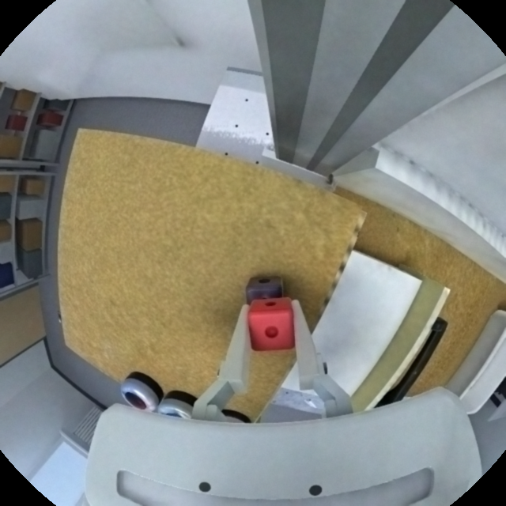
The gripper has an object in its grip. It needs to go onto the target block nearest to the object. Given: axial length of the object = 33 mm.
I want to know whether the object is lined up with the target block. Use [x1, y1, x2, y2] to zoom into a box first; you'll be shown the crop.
[220, 270, 320, 370]
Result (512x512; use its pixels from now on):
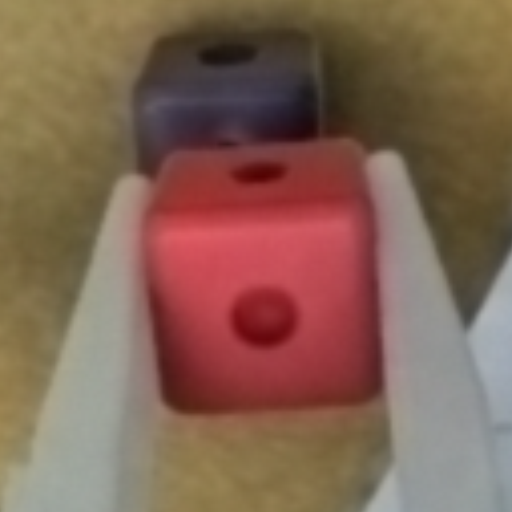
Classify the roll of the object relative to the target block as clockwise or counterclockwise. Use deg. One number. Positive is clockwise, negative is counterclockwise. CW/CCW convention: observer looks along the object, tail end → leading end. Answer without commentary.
-2
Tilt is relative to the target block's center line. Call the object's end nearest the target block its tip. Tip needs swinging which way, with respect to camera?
Toward the camera.
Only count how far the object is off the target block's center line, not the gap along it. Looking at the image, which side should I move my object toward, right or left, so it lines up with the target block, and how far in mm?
Left, 9 mm
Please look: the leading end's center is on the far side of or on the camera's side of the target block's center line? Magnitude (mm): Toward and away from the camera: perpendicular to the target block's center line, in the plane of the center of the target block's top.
3 mm to the far side
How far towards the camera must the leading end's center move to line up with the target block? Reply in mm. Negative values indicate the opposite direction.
3
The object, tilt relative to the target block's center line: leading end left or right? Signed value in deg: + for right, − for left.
0
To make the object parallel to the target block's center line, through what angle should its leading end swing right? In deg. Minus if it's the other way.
0
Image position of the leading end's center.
(270, 234)
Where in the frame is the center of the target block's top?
(227, 174)
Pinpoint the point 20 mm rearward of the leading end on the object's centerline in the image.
(267, 281)
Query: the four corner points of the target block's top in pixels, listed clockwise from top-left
(129, 92), (313, 85), (320, 250), (145, 254)
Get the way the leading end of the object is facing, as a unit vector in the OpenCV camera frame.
[0.11, -0.08, 0.99]
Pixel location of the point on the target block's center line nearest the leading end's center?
(219, 213)
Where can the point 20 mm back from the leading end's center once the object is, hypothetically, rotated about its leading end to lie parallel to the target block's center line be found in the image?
(265, 295)
